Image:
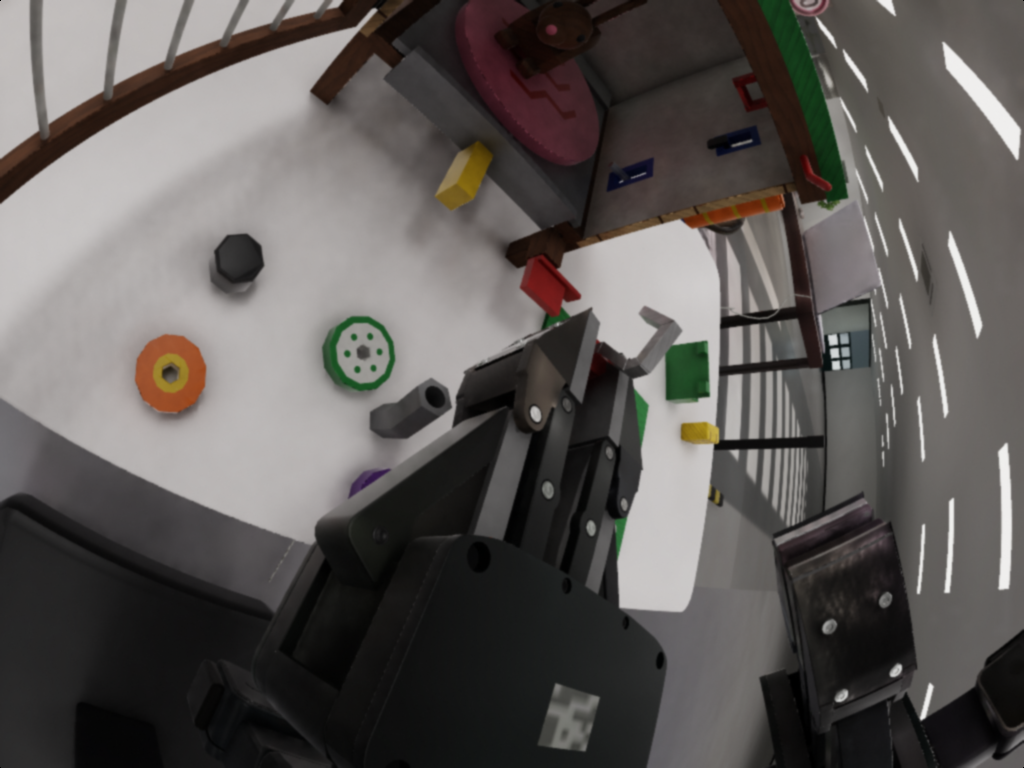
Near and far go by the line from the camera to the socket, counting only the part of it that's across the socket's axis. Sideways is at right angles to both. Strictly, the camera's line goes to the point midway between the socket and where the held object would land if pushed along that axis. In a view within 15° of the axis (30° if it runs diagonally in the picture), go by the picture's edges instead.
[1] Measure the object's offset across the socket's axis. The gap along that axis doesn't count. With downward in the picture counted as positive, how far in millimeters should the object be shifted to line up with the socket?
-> -7.5 mm
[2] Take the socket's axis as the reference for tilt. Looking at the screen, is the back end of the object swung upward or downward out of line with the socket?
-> downward
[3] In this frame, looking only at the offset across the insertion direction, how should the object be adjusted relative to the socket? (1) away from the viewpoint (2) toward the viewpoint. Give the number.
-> 2
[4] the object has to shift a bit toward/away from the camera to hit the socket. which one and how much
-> toward, 6.8 mm
